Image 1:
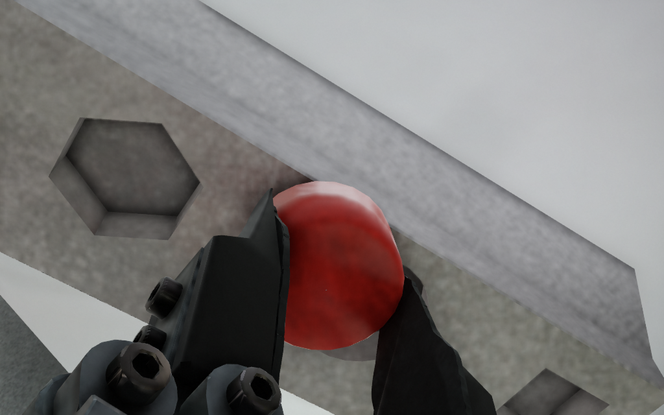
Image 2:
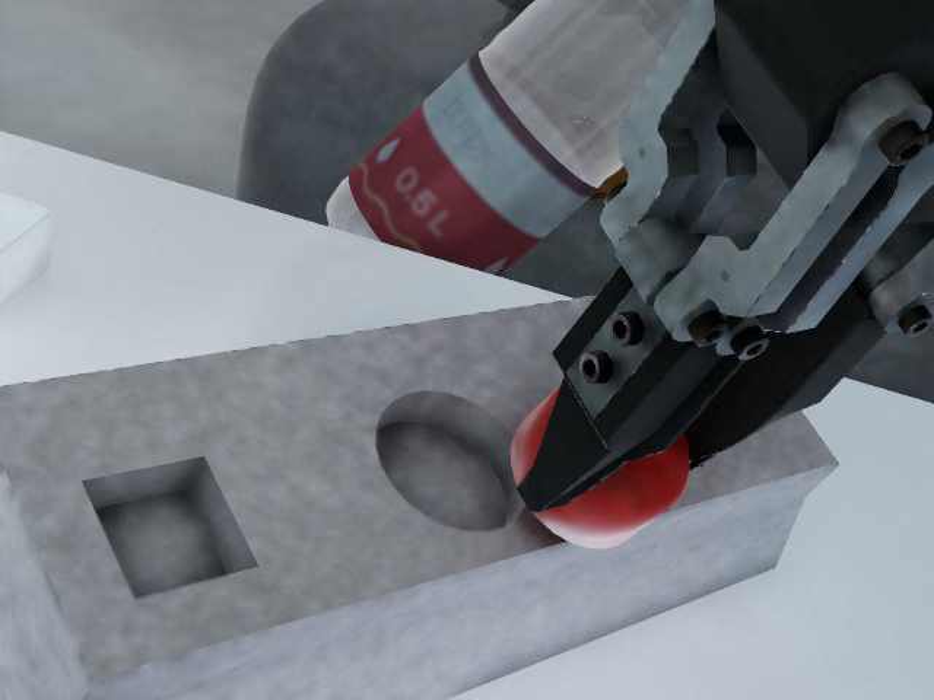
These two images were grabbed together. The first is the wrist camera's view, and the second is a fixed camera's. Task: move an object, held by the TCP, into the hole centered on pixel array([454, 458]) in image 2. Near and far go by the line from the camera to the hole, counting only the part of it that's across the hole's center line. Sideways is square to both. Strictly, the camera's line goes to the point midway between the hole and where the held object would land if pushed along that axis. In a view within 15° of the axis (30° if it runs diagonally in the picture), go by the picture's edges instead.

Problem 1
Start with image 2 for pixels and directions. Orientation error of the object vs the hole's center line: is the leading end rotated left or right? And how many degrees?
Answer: left, 7 degrees
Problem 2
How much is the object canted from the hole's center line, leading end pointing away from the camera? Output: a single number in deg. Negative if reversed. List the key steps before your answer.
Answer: Leading end at (578, 476)
10 mm back along its center line: (606, 453)
If it were straight, that would be at (603, 447)
The difference has a component of 2.4 px closer to the camera
At about 3.43 px/mm, that's 2.4 / 3.43 = 0.7 mm
Its back end leans asin(0.7 / 10) = 4° that way, so its leading end points farther from the camera
Answer: 4
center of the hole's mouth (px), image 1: (359, 310)
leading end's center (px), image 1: (320, 247)
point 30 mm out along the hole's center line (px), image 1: (365, 405)
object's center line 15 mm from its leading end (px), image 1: (325, 283)
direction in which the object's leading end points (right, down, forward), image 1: [-0.08, -0.41, 0.91]
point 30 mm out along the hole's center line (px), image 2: (524, 365)
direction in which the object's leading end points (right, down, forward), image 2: [-0.48, 0.51, 0.71]
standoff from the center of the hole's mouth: 6.3 mm
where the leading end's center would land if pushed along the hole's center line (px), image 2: (563, 494)
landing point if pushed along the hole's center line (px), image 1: (320, 232)
